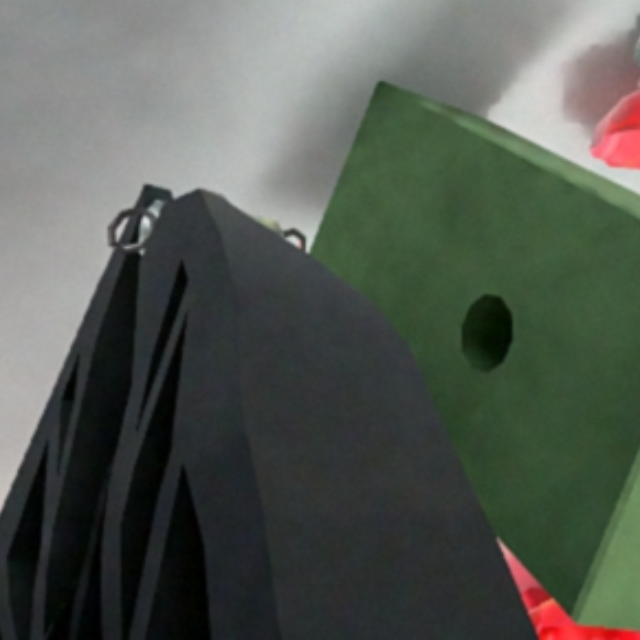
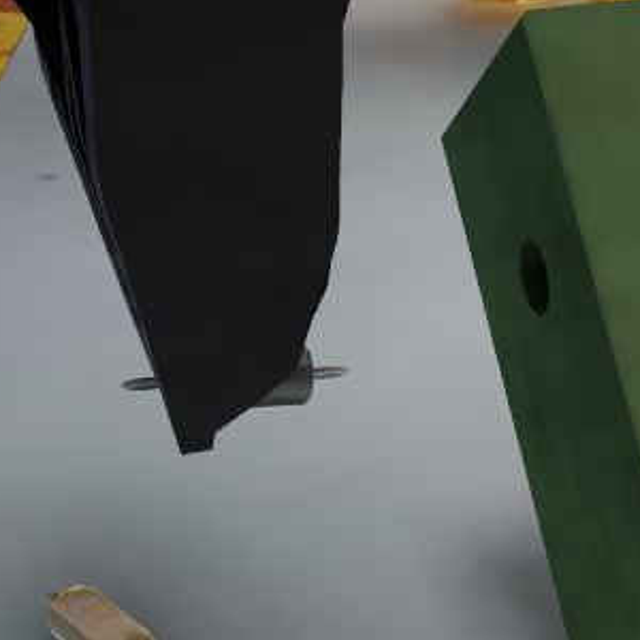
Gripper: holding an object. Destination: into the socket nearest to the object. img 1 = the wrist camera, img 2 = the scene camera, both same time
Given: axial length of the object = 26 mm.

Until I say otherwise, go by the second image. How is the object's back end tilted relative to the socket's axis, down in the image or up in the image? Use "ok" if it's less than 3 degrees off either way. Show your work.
Leading end at (351,371)
20 mm back along its center line: (177,382)
If it were straight, that would be at (178,404)
The difference has a component of 22.8 px up in the image
At about 8.9 px/mm, that's 22.8 / 8.9 = 2.6 mm
Its back end leans asin(2.6 / 20) = 7° that way, so its leading end points down in the image
Answer: up

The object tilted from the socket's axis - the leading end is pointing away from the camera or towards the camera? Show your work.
Leading end at (351,371)
20 mm back along its center line: (177,382)
If it were straight, that would be at (178,404)
The difference has a component of 1.3 px towards the camera
At about 1.27 px/mm, that's 1.3 / 1.27 = 1.0 mm
Its back end leans asin(1.0 / 20) = 3° that way, so its leading end points away from the camera
Answer: away

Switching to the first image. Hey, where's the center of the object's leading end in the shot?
(305,253)

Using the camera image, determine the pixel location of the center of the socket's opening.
(486,332)

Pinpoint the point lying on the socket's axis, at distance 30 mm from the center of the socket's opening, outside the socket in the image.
(284,281)

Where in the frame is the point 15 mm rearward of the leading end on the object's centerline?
(198,239)

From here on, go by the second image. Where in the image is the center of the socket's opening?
(534,276)

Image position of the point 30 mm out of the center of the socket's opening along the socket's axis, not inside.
(295,319)

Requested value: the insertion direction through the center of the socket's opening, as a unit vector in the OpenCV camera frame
[0.90, -0.14, 0.42]

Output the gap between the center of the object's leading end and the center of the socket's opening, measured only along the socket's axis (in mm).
24.6 mm

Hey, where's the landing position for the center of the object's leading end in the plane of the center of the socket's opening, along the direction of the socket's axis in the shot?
(543,333)

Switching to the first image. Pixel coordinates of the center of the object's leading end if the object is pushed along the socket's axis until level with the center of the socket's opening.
(462,295)
